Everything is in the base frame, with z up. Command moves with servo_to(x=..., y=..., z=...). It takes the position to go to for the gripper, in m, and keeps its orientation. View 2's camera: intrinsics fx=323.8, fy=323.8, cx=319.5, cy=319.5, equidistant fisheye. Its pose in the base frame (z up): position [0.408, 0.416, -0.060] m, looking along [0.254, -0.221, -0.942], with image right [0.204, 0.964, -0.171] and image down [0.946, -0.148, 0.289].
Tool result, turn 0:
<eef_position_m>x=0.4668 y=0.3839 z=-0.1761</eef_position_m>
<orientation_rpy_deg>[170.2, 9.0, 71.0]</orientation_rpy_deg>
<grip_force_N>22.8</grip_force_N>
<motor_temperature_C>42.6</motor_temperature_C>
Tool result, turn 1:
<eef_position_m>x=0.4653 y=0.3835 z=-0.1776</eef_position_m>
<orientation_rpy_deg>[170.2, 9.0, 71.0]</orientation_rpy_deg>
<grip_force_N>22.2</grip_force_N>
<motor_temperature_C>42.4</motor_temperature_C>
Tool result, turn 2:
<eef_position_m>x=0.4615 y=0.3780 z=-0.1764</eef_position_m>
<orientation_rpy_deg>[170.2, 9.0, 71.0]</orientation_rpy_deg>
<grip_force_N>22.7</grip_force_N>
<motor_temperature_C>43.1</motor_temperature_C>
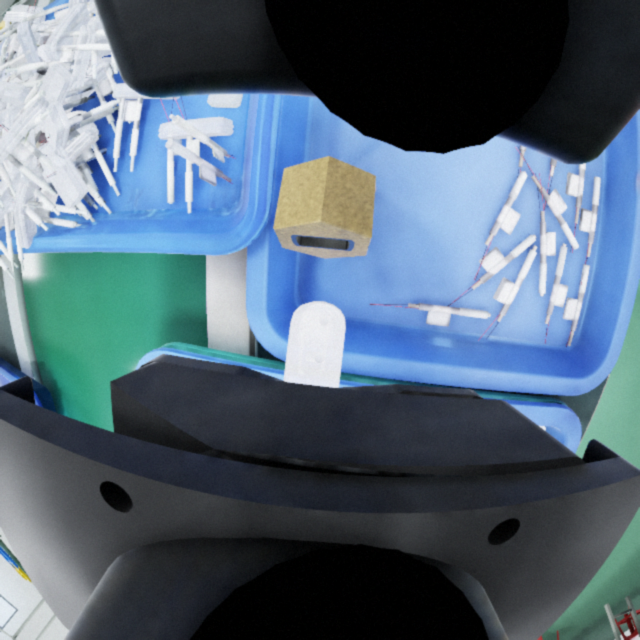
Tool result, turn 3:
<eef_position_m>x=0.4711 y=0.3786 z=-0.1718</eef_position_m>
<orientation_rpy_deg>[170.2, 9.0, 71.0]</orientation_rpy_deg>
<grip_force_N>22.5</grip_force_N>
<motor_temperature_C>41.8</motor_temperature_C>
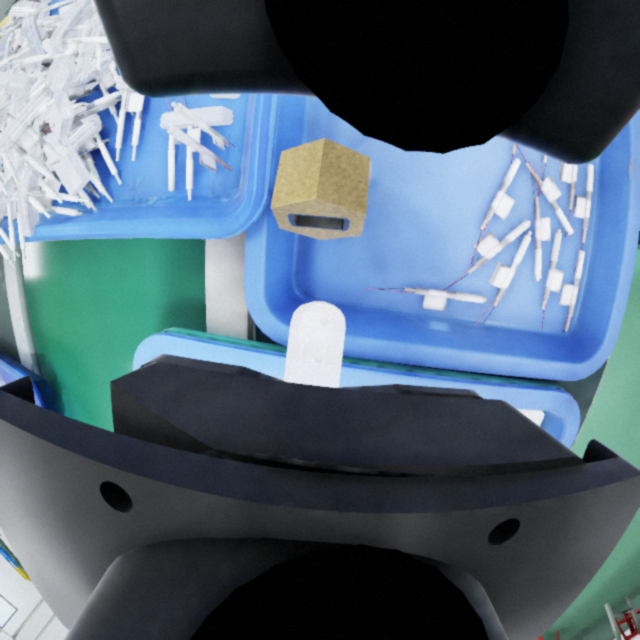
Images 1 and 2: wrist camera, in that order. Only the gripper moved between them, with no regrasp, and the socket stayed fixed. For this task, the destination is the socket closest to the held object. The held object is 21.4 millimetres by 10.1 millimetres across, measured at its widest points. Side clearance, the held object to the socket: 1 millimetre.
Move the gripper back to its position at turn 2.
servo_to(x=0.4615, y=0.3780, z=-0.1764)
